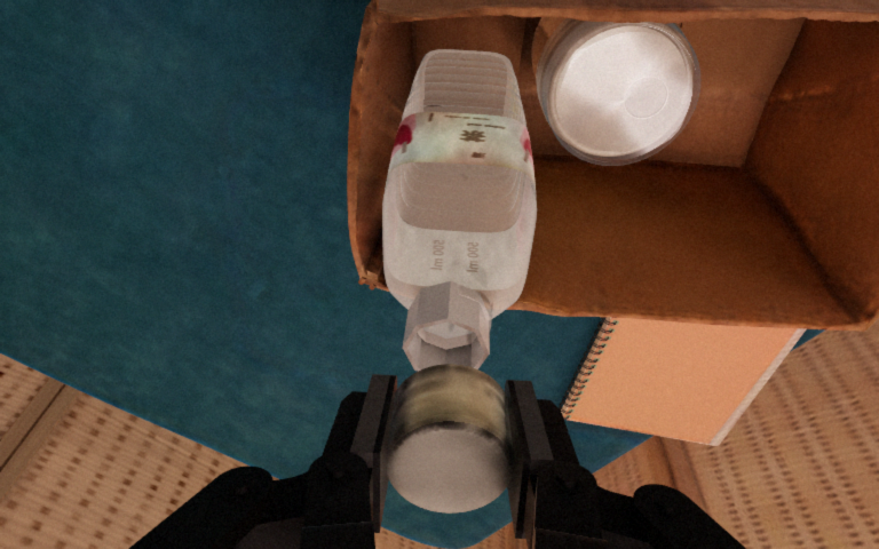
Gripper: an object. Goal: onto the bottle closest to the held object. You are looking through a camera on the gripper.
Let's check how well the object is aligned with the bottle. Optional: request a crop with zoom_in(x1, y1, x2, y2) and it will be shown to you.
zoom_in(280, 259, 570, 549)
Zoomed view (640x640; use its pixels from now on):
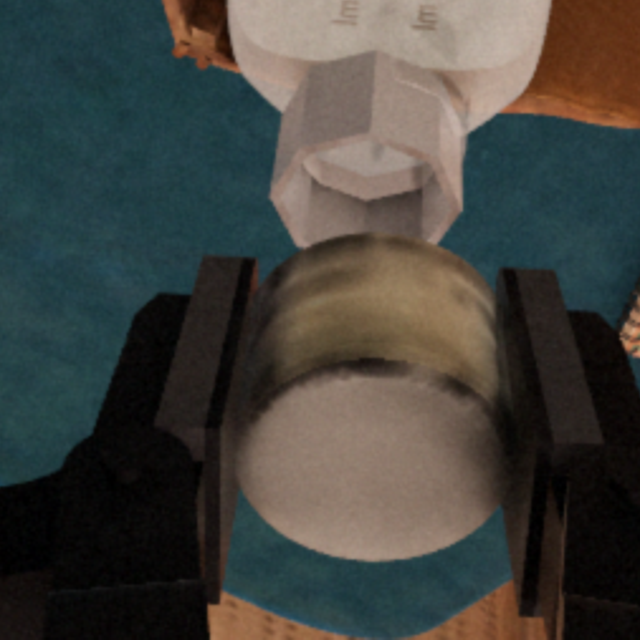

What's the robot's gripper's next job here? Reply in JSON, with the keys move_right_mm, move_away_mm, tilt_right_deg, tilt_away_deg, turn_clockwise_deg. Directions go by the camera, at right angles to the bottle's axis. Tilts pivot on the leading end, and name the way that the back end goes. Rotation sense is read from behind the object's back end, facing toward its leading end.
{"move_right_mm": -2.1, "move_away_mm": -0.5, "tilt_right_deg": -2, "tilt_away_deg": 10, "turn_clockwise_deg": 0}

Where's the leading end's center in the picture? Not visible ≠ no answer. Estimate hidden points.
(374, 337)

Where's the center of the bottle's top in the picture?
(365, 203)

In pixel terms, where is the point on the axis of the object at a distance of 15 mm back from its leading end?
(374, 426)

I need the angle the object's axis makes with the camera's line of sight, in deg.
41

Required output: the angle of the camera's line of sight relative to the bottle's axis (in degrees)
45

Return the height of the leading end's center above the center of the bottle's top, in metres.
0.023

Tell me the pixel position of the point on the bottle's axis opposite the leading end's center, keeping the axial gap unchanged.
(357, 334)

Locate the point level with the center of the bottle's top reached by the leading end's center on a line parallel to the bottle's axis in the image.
(381, 207)

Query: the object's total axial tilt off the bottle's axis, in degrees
10
